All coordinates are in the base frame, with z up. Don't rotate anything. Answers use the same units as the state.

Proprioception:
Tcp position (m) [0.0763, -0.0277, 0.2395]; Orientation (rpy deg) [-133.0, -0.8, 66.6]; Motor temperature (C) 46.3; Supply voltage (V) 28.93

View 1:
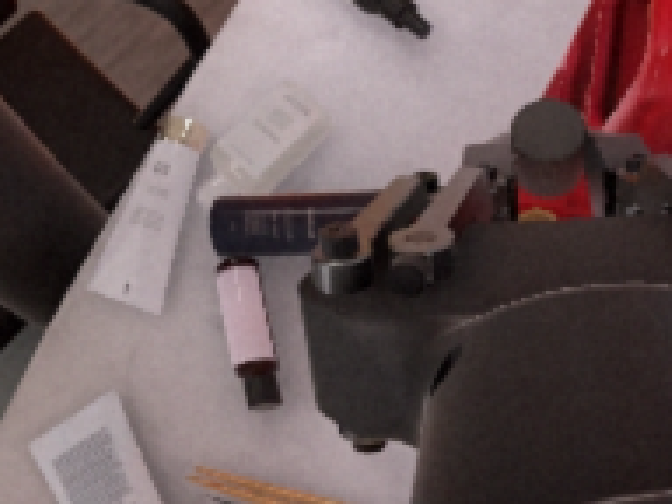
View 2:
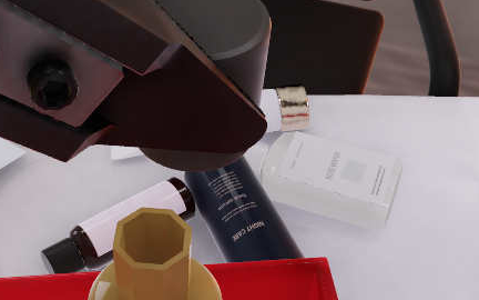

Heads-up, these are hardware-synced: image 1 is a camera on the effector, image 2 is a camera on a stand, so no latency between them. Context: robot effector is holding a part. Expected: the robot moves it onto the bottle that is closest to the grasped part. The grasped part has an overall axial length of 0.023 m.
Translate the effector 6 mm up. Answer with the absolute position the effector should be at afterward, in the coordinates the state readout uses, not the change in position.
[0.0763, -0.0277, 0.2455]
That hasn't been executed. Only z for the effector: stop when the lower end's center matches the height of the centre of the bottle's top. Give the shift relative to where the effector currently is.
[0.0000, 0.0000, -0.0327]
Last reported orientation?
[-133.0, -0.8, 66.6]
